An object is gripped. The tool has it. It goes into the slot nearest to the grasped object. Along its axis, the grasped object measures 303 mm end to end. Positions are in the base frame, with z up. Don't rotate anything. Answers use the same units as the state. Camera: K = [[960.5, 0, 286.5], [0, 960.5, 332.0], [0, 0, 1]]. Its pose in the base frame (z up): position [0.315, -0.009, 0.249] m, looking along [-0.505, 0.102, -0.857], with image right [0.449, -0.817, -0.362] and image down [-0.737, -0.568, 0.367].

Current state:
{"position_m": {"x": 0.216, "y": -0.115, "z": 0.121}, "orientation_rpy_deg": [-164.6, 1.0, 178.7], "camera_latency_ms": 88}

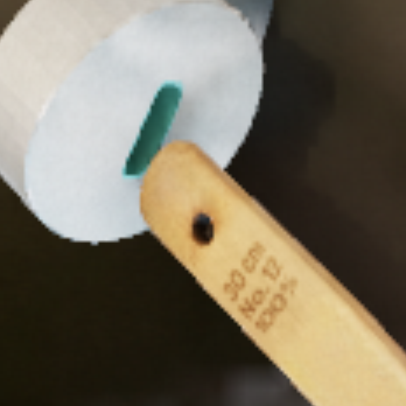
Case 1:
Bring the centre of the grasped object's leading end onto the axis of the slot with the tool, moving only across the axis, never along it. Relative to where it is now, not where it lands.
{"x": 0.009, "y": 0.001, "z": 0.004}

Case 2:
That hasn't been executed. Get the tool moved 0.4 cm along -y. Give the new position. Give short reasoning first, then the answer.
Now at {"x": 0.216, "y": -0.115, "z": 0.121}
Move by {"x": 0.000, "y": -0.004, "z": 0.000}
x: 0.216 + 0.000 = 0.216
y: -0.115 - 0.004 = -0.119
z: 0.121 + 0.000 = 0.121
Answer: {"x": 0.216, "y": -0.119, "z": 0.121}
